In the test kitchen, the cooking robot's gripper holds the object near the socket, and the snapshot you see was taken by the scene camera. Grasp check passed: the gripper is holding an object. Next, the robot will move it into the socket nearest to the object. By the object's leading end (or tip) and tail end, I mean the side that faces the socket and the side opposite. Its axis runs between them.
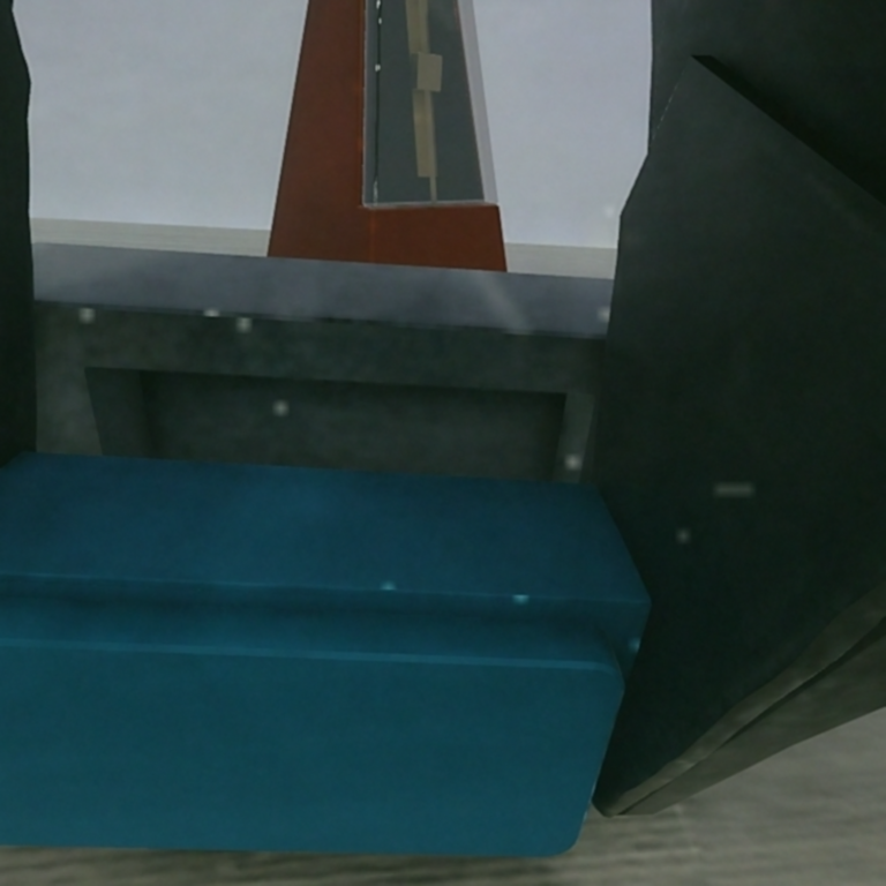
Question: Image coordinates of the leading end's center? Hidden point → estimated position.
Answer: (313, 580)

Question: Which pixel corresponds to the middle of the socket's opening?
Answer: (345, 491)

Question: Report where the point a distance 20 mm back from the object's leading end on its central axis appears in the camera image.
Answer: (277, 724)

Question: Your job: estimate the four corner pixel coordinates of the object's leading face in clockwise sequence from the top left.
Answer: (7, 449), (598, 483), (552, 683), (67, 665)

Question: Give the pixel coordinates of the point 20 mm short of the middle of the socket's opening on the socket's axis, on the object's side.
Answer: (324, 586)

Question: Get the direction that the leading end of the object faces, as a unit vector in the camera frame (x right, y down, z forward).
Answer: [-0.02, -0.46, 0.89]

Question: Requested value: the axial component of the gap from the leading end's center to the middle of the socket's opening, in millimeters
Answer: 16 mm

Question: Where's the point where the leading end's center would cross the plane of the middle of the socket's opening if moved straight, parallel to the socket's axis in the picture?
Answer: (331, 506)

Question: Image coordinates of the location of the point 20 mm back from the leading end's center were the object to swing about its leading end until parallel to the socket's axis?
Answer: (276, 725)

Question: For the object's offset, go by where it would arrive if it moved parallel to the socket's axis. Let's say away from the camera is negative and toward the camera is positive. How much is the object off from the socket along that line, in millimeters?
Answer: -3 mm

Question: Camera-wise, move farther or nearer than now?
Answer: Nearer

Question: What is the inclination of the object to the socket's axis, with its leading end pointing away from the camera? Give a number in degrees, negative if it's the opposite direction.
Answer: 0.5

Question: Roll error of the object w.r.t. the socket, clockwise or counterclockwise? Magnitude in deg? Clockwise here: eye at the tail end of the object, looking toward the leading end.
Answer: clockwise, 0.7 degrees

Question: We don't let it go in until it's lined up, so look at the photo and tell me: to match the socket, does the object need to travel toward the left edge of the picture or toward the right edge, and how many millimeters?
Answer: Toward the right edge, 1 mm

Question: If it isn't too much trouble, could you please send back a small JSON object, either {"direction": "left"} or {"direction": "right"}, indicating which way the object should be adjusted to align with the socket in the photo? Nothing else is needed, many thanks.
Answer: {"direction": "right"}

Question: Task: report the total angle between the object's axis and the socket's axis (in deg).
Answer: 0.5 degrees
